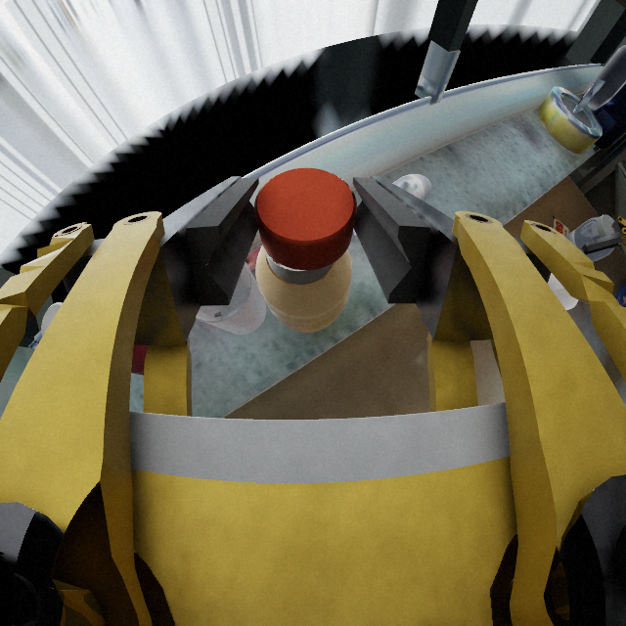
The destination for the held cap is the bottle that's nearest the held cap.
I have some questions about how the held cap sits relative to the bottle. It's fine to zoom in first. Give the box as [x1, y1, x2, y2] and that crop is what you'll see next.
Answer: [210, 100, 390, 280]
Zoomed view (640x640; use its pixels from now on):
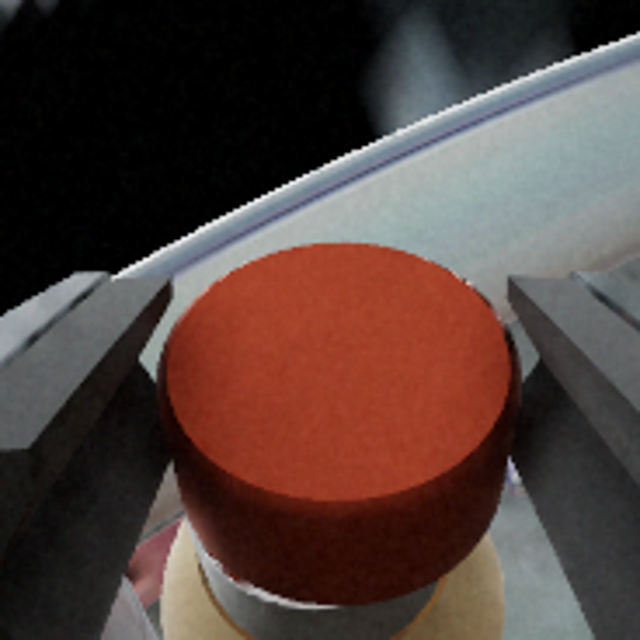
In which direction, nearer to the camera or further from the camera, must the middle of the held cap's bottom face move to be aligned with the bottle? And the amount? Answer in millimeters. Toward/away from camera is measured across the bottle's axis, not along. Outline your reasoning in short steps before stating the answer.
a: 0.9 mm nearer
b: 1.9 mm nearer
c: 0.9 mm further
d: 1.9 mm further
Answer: Leading end at [341, 463], bottle at [317, 488]
Gap along the axis ≈ 10.5 mm
Pushed straight on, it lands at [343, 498]
Its miss has a component of 12.9 px nearer to the camera
Scale that way ≈ 6.8 px/mm
Offset = 12.9 / 6.8 = 1.9 mm
Answer: d
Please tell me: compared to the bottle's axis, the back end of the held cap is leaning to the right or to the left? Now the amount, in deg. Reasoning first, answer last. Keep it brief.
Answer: Leading end at [341, 463]
20 mm back along its center line: [338, 358]
If it were straight, that would be at [335, 379]
The difference has a component of 4.9 px to the right
At about 9.38 px/mm, that's 4.9 / 9.38 = 0.5 mm
Its back end leans asin(0.5 / 20) = 1° that way, so its leading end points to the left
Answer: right, 1°
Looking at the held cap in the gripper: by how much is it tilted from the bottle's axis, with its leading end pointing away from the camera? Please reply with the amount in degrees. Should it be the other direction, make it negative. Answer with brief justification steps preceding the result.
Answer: If it were straight, the held cap would be seen about 27° from end-on
It's seen about 35° from end-on
Its back end leans 35 - 27 = 8° further from the camera, so its leading end points nearer to the camera
Answer: -8
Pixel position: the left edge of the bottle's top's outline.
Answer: [182, 502]
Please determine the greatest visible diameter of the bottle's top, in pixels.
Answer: 272 px
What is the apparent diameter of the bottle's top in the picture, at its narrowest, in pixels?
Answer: 241 px
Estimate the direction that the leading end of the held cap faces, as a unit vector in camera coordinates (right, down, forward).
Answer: [0.00, 0.33, 0.94]
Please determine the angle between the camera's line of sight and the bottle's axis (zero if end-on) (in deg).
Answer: 26°
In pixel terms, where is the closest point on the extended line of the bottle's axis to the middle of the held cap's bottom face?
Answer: [313, 451]
